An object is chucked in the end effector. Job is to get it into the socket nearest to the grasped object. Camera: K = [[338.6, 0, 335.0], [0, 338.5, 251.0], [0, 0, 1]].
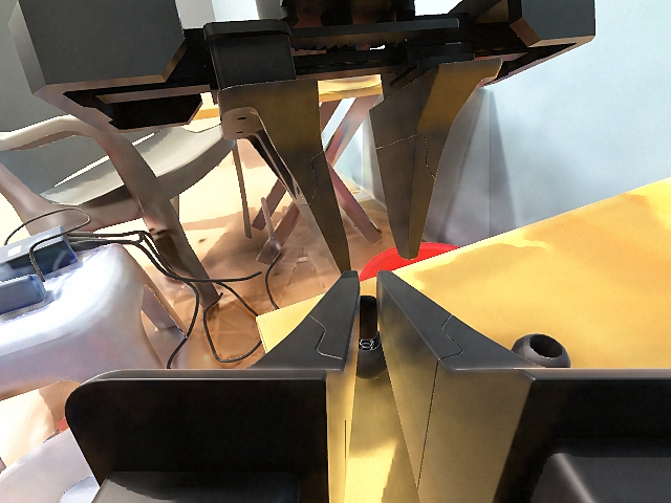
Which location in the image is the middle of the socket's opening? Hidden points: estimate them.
x=366, y=339
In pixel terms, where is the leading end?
x=366, y=334
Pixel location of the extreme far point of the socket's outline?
x=366, y=329
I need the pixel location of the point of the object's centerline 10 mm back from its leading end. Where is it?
x=366, y=306
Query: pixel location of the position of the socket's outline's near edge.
x=367, y=349
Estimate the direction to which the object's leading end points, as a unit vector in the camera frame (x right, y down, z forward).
[0.01, 0.98, 0.21]
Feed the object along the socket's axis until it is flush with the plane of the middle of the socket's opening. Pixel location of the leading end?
x=366, y=343
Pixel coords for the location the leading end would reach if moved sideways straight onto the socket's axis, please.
x=366, y=330
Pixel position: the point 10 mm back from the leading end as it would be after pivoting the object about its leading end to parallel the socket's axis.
x=365, y=313
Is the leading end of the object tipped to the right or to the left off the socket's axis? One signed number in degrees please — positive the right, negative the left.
-1
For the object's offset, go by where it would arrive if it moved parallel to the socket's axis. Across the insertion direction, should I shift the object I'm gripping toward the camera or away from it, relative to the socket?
I should shift it away from the camera.
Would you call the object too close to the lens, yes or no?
Yes
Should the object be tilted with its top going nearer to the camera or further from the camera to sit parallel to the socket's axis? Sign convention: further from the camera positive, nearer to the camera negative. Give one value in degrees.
-22
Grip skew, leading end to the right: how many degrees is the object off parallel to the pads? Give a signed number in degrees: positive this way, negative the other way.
0
